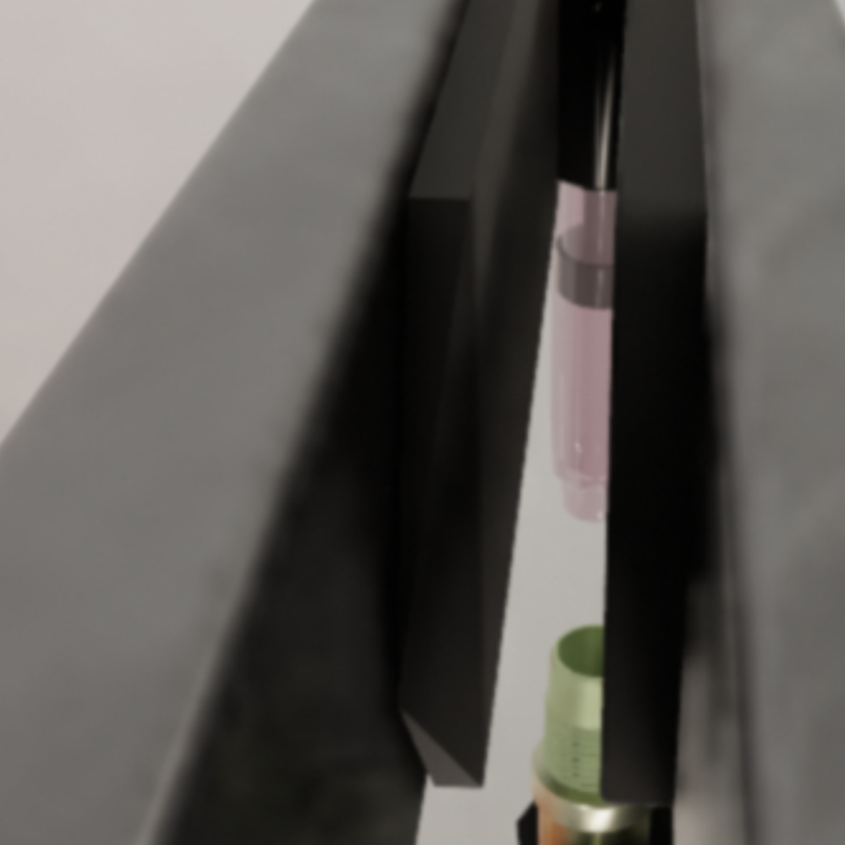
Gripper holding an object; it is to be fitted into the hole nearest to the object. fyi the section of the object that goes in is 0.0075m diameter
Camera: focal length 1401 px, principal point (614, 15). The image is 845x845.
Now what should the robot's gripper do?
Tilt the object's back end 13 degrees away from the camera, pivoting on its leading end. Shift the object 0.6 mm right and 6.0 mm away from the camera. Then push it straight in.
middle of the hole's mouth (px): (599, 651)
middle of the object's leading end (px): (595, 497)
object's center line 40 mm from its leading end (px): (606, 28)
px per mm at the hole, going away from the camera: 7.2
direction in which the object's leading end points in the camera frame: [-0.02, 0.93, 0.38]
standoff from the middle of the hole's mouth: 17.3 mm
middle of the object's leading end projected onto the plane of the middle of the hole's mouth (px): (590, 696)
